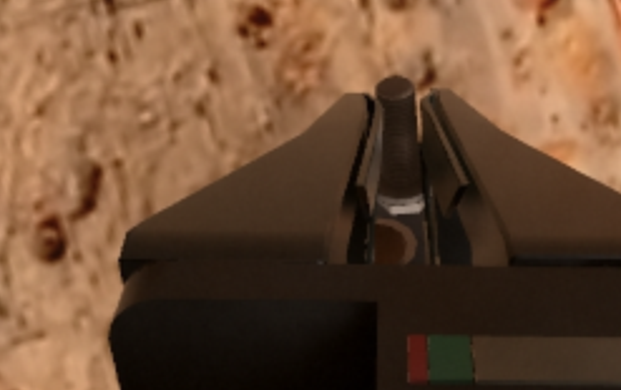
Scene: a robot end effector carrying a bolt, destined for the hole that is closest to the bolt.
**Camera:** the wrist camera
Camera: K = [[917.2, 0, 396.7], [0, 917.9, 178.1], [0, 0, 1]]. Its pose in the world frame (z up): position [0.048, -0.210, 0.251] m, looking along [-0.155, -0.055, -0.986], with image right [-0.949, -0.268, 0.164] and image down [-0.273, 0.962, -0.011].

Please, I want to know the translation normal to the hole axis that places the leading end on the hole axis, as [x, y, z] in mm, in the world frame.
[7.8, 5.3, 1.0]

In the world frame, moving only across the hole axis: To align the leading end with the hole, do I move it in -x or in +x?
+x
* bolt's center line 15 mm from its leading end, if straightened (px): (393, 131)
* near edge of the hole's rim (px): (367, 276)
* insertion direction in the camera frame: [0.13, 0.83, 0.54]
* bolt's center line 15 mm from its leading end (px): (399, 137)

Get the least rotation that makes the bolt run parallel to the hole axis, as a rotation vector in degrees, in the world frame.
[7, 5, 1]

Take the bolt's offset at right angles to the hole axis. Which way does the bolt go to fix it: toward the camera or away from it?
Toward the camera, 2.7 mm.

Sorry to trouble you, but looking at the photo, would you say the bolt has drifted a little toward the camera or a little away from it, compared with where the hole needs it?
away

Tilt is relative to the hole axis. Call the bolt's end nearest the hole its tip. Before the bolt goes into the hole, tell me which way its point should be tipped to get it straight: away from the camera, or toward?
Toward
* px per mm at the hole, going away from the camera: 3.2
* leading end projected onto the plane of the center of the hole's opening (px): (409, 233)
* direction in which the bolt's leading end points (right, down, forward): [0.06, 0.75, 0.66]
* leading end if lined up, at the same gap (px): (357, 215)
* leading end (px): (404, 199)
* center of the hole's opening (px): (364, 249)

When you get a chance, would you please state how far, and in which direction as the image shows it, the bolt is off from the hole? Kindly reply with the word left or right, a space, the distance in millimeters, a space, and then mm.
right 9.0 mm

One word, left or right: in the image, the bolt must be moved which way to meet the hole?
left
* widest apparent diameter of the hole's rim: 86 px
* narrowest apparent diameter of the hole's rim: 51 px
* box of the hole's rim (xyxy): [321, 223, 406, 277]
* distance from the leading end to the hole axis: 9.4 mm
